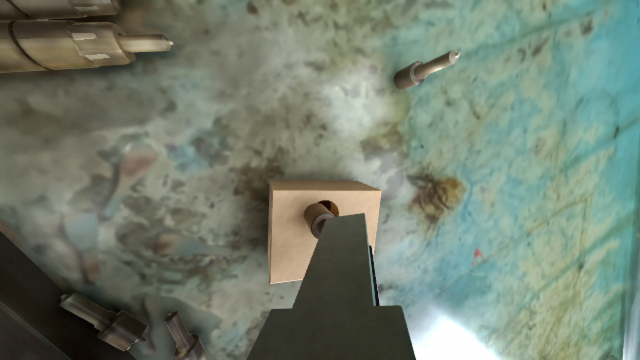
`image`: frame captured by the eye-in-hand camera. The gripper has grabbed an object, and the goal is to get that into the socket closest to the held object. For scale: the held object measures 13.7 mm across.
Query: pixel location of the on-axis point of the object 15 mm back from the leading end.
(323, 225)
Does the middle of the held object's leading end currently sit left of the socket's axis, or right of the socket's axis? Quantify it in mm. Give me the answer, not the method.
Left, 5.3 mm
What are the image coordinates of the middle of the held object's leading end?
(315, 214)
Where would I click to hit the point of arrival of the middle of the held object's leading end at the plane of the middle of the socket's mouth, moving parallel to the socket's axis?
(315, 214)
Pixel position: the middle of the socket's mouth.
(324, 215)
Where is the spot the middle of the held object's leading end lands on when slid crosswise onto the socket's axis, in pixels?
(324, 215)
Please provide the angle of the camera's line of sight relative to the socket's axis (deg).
27.3°
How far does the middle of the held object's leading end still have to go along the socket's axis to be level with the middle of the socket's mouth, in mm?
0.3 mm
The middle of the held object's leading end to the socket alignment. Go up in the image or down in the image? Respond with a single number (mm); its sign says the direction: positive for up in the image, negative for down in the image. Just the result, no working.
-1.1
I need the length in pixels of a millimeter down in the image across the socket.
1.7
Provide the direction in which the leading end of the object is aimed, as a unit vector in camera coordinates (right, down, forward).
[-0.29, -0.17, 0.94]
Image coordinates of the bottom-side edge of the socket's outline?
(324, 230)
